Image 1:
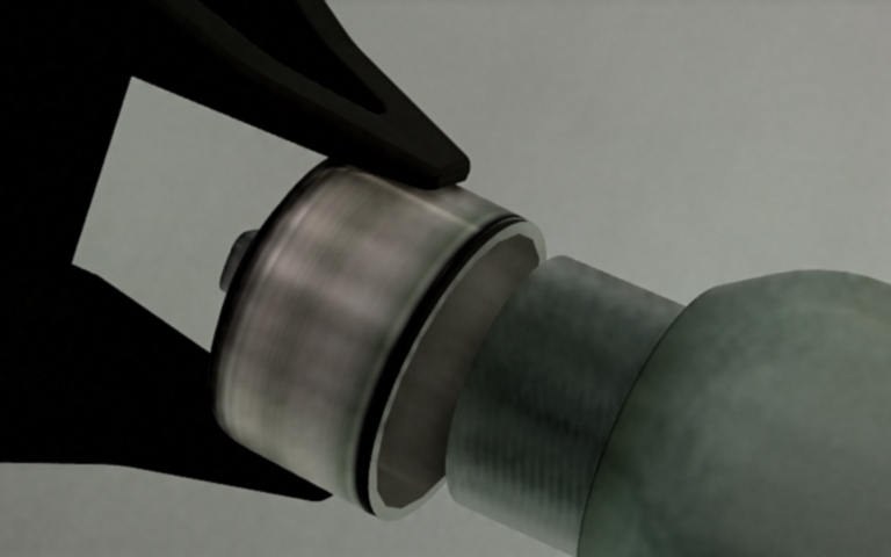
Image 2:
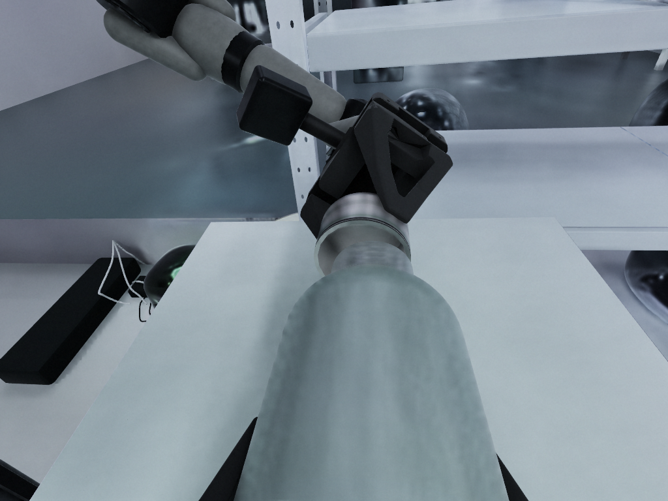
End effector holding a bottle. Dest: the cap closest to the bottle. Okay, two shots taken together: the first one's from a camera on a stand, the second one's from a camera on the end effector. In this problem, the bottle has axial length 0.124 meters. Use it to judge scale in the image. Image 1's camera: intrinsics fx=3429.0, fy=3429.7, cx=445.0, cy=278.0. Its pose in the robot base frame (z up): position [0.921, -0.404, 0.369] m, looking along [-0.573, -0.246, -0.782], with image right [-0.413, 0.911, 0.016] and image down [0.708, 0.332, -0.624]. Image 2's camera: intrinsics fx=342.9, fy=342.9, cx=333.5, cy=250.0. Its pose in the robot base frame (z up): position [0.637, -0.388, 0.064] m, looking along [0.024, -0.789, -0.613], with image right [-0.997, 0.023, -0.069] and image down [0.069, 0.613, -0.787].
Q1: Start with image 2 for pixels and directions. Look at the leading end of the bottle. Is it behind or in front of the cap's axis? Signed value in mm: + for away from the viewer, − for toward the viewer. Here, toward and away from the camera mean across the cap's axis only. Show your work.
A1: Image 2: leading end at (371, 274), cap at (361, 260)
Image 1: leading end at (515, 381), cap at (459, 371)
Let g be the gap along the axis, d the offset away from image 2's camera, and s the offset to the right in image 2
s ≈ 5.8 mm
In image 2 it looks 6.9 mm out along the axis: 0.64 g + 0.77 d - 0.02 s = 6.9
In image 1 it looks 8.5 mm out along the axis: 0.95 g + 0.25 d + 0.18 s = 8.5
Solving: g = 7.0 mm, d = 3.3 mm
=> 3.3
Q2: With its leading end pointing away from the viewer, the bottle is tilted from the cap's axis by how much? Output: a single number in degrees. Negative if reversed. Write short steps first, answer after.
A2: Leading end at (371, 274)
50 mm back along its center line: (370, 352)
If it were straight, that would be at (367, 357)
The difference has a component of 5.4 px toward the viewer
At about 1.48 px/mm, that's 5.4 / 1.48 = 3.6 mm
Its tail end leans asin(3.6 / 50) = 4° that way, so its leading end points away from the viewer
=> 4
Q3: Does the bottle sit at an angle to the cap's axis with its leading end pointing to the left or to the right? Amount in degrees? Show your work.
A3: Leading end at (371, 274)
50 mm back along its center line: (370, 352)
If it were straight, that would be at (367, 357)
The difference has a component of 2.5 px to the right
At about 2.51 px/mm, that's 2.5 / 2.51 = 1.0 mm
Its tail end leans asin(1.0 / 50) = 1° that way, so its leading end points to the left
=> left, 1 degree
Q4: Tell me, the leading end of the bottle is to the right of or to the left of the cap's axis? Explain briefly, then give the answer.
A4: Leading end at (371, 274), cap at (361, 260)
Gap along the axis ≈ 6.9 mm
Pushed straight in, it lands at (372, 266)
Its miss has a component of 10.9 px to the right
Scale that way ≈ 1.89 px/mm
Offset = 10.9 / 1.89 = 5.8 mm
=> right
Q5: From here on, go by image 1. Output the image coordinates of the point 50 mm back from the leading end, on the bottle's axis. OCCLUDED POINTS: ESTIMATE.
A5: (803, 507)
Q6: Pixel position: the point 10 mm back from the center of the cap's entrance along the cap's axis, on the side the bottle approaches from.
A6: (514, 400)
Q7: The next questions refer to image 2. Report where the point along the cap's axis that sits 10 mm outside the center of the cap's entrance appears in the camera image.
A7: (360, 273)
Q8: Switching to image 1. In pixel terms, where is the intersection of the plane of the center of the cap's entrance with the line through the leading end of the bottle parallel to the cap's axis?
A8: (477, 361)
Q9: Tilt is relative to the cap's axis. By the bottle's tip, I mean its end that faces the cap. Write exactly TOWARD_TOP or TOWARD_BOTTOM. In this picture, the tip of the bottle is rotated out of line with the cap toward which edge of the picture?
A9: TOWARD_BOTTOM
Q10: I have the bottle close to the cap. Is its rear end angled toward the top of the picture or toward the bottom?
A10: Top
